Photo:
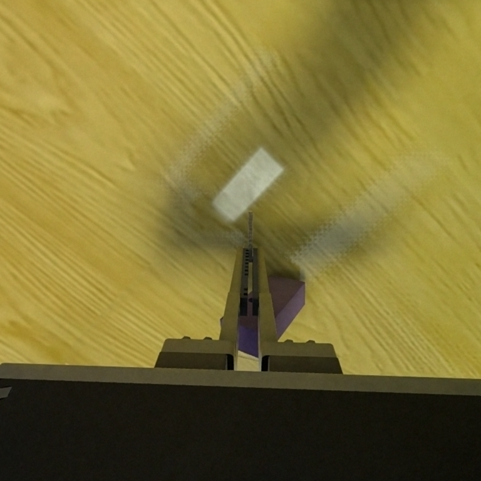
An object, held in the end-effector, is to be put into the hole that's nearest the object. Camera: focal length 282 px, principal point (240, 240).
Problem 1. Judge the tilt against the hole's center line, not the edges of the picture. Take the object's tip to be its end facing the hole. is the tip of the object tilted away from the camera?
yes
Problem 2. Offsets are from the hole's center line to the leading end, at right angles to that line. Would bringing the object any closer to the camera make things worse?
No
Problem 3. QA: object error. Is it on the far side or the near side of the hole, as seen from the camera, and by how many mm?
Far side, 3.5 mm
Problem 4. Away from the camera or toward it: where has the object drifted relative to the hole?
Away from it
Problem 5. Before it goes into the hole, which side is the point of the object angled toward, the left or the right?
It's angled toward the left.
